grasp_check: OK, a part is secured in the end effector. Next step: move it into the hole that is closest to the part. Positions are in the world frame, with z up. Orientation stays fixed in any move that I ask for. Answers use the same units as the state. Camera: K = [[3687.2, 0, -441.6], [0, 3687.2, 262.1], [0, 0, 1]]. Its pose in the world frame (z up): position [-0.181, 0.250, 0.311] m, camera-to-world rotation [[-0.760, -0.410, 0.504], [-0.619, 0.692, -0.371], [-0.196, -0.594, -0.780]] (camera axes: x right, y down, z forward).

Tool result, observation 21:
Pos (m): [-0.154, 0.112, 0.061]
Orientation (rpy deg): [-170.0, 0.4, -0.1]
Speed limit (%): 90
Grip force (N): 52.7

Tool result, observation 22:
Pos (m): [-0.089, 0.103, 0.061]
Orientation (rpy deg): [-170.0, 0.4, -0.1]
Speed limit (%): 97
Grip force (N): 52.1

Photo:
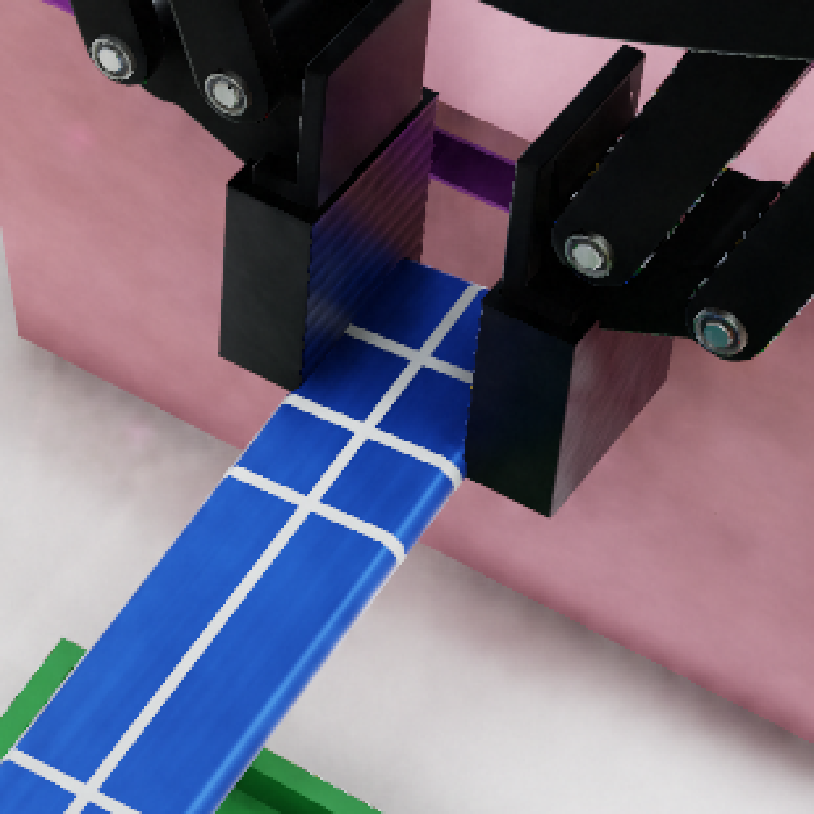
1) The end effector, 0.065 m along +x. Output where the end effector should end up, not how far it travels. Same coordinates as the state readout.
[-0.024, 0.103, 0.061]
